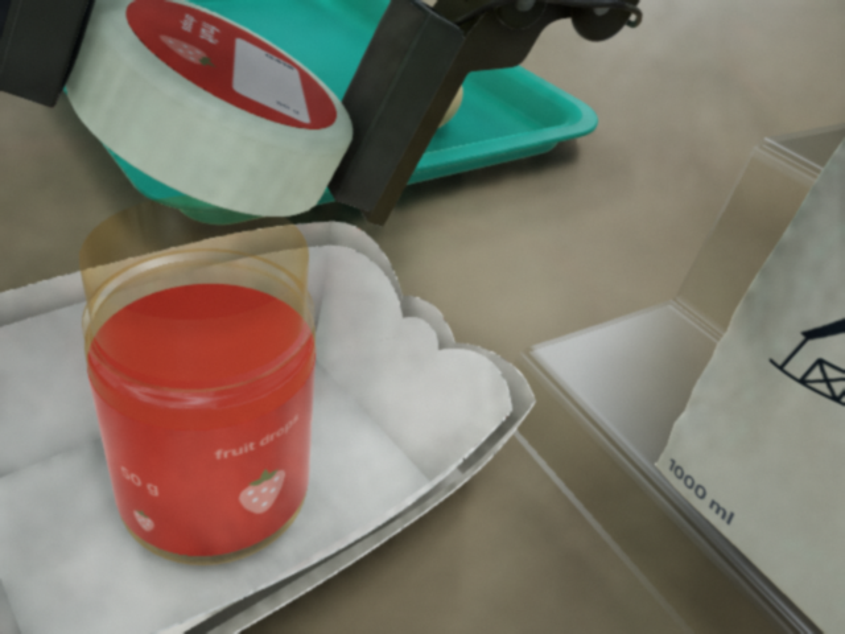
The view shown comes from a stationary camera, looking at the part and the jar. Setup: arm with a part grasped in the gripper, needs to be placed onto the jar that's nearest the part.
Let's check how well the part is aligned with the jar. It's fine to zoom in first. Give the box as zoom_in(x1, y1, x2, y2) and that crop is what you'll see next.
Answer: zoom_in(0, 0, 430, 430)
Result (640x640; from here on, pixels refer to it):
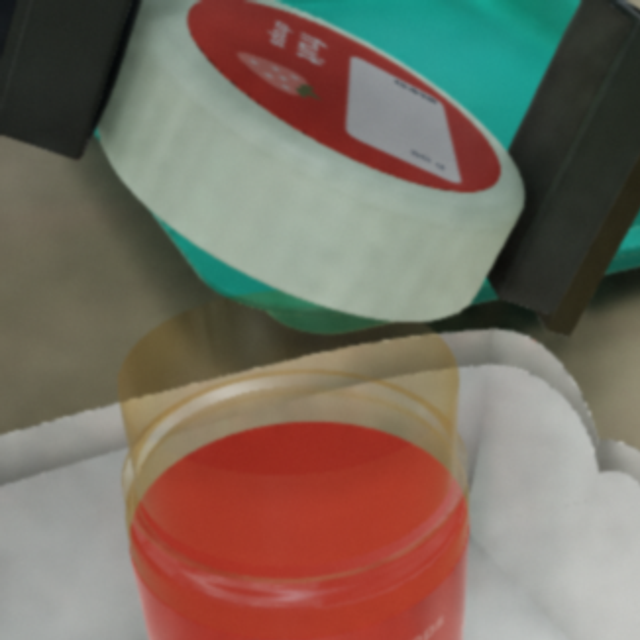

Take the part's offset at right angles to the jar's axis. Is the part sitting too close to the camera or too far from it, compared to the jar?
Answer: Too far

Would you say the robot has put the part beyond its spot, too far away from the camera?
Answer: Yes

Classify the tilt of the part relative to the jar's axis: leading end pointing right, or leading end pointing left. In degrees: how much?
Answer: Left, 24.7 degrees

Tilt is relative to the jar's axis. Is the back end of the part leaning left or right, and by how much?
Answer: Right, 24.7°

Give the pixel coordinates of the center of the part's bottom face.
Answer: x=303, y=202

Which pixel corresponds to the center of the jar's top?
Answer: x=294, y=371

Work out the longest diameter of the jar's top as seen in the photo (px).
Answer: 343 px

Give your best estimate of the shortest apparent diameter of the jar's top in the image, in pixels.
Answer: 185 px

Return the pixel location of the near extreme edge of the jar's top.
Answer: x=301, y=475

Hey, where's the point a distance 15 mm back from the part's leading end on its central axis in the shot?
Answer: x=344, y=110

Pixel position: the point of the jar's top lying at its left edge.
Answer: x=115, y=379

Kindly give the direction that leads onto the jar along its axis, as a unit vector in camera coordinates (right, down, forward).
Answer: [-0.12, 0.77, 0.62]

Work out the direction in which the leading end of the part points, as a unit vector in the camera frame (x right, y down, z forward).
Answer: [-0.52, 0.72, 0.46]

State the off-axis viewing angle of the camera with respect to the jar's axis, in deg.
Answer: 55.9 degrees

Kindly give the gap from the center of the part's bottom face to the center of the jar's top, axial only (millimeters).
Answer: 20.0 mm

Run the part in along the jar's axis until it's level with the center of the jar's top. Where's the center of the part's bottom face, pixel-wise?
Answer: x=311, y=321

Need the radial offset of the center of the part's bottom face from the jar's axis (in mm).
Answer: 13.7 mm
